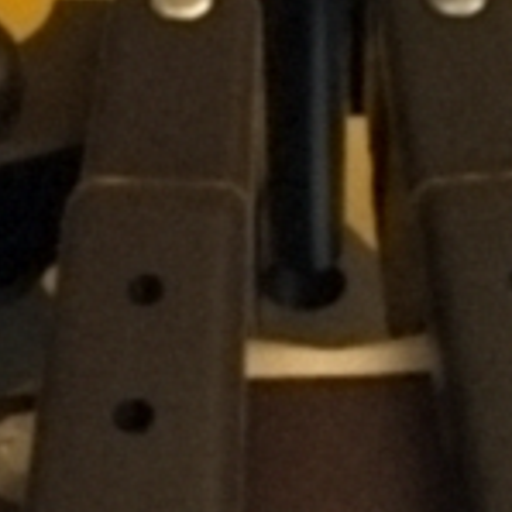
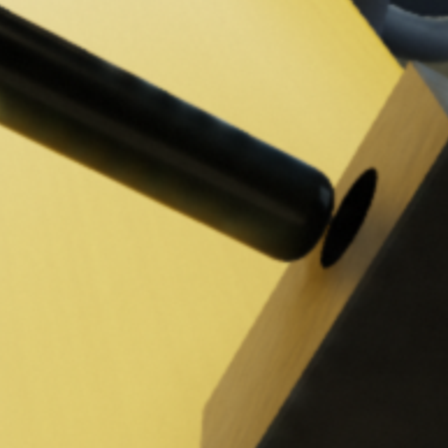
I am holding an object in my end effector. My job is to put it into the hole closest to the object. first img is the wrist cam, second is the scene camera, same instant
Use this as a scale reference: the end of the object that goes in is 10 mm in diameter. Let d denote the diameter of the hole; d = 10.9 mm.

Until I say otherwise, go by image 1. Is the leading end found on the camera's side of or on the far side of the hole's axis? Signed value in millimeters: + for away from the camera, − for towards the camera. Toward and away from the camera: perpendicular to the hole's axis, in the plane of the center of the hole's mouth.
3.2

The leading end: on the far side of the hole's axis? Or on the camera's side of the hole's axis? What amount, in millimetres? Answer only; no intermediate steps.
Far side, 3.2 mm

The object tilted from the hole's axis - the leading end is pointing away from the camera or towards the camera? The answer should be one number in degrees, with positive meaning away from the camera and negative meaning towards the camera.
0

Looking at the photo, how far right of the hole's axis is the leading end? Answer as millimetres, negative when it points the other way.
0.4

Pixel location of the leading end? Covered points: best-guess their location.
[306, 258]

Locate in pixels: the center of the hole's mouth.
[303, 283]

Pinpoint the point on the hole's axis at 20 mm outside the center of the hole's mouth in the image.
[302, 157]

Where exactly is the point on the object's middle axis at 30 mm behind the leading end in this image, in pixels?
[304, 63]

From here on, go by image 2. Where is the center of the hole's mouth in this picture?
[348, 217]

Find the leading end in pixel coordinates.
[321, 226]

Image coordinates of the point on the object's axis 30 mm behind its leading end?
[43, 87]

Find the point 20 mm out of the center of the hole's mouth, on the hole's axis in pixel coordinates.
[163, 124]

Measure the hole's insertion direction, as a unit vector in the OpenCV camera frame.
[0.88, 0.44, 0.19]

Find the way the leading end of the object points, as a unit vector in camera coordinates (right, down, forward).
[0.88, 0.44, 0.20]

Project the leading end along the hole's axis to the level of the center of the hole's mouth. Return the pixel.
[333, 232]

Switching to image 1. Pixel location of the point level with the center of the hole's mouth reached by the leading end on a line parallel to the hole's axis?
[306, 266]
